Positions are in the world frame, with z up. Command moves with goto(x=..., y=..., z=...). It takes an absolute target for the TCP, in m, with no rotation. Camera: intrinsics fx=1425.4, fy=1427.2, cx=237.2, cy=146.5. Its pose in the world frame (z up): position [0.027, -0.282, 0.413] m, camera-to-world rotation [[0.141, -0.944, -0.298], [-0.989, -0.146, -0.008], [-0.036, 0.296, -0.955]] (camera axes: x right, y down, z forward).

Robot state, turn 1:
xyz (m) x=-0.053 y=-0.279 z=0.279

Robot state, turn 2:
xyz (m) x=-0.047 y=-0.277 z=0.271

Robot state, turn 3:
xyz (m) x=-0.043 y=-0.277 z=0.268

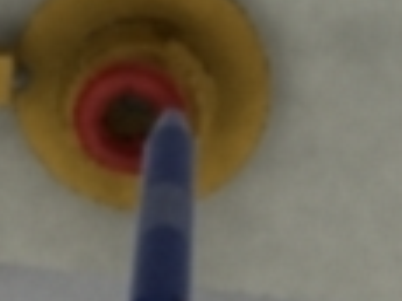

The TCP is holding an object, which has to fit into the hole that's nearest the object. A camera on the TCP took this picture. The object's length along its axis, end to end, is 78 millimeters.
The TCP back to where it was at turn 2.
goto(x=-0.047, y=-0.277, z=0.271)

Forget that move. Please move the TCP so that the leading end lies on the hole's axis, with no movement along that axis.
goto(x=-0.045, y=-0.270, z=0.268)

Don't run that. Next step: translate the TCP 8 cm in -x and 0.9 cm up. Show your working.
Now at x=-0.043 y=-0.277 z=0.268
Move by x=-0.080 y=0.000 z=0.009
x: -0.043 - 0.080 = -0.123
y: -0.277 + 0.000 = -0.277
z: 0.268 + 0.009 = 0.277
Answer: goto(x=-0.123, y=-0.277, z=0.277)
